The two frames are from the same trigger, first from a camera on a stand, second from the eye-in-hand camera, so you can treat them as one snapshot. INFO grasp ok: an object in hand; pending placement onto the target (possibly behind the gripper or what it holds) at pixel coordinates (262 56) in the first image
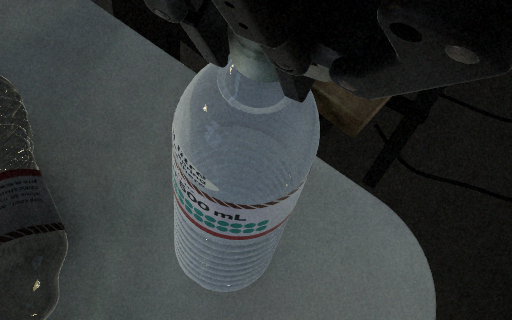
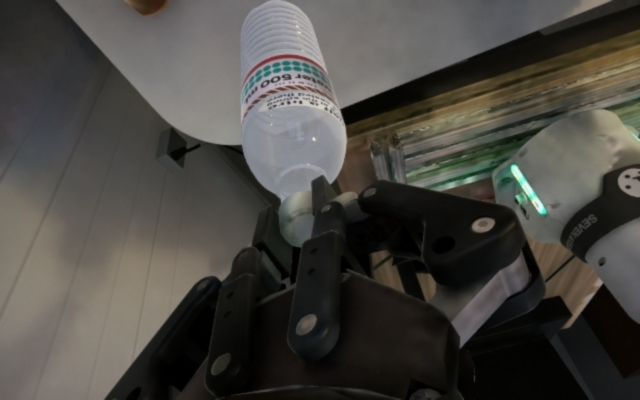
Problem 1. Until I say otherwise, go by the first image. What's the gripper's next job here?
Swing the object's back end 7.3° right and 6.2° away from the camera, pivoting on its leading end. Move the object 0.002 m left and 0.001 m towards the camera. Then push it straight on.
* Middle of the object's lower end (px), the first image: (268, 49)
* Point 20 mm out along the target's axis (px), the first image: (270, 16)
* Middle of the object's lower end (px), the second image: (304, 211)
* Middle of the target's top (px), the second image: (304, 204)
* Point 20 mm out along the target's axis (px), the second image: (309, 235)
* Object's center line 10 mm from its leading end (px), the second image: (307, 224)
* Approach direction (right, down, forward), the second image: [-0.15, -0.75, 0.64]
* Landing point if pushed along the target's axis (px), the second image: (304, 206)
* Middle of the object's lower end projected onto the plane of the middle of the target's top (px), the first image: (267, 55)
